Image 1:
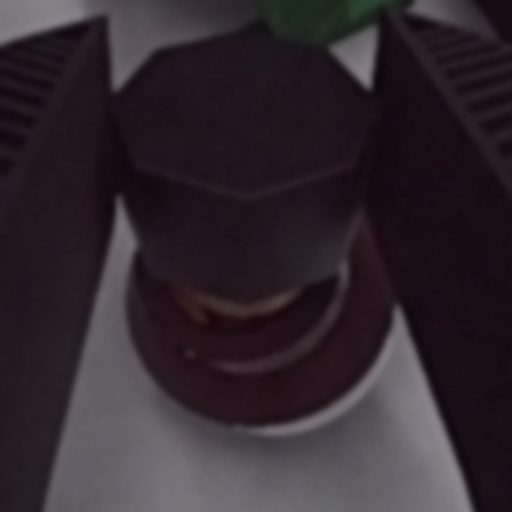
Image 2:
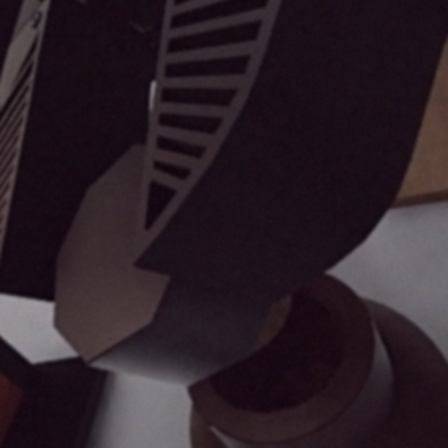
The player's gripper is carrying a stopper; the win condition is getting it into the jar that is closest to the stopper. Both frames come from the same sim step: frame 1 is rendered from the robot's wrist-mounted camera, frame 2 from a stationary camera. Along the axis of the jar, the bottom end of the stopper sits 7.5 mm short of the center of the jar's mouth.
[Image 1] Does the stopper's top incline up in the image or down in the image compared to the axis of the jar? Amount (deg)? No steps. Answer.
23 degrees up
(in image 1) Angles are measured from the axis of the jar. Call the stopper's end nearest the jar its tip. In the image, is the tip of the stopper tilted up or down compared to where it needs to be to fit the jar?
down
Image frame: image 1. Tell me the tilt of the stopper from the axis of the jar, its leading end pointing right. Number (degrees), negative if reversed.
-10
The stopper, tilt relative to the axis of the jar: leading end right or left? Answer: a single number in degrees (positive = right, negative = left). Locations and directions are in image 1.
-10
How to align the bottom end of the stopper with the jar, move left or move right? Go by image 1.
Left
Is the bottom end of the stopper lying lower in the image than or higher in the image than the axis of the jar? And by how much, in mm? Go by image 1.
3.5 mm lower
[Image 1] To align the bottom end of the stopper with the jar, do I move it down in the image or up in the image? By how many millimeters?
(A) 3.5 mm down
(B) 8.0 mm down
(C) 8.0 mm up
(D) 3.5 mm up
D
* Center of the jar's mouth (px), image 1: [235, 256]
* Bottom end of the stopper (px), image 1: [243, 262]
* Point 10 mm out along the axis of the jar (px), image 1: [221, 235]
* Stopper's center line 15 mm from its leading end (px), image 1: [243, 187]
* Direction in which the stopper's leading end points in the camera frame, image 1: [-0.03, 0.80, 0.60]
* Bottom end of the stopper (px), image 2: [245, 296]
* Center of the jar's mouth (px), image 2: [269, 341]
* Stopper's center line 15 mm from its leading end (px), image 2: [184, 271]
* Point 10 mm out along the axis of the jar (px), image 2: [247, 306]
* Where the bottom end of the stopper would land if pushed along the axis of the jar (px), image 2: [262, 322]
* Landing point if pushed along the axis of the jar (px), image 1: [252, 276]
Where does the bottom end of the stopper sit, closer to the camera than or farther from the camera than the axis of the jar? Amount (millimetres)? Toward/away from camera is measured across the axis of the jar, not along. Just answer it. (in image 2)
4.4 mm farther
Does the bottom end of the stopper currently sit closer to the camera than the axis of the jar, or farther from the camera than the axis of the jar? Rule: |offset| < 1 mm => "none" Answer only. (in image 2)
Farther
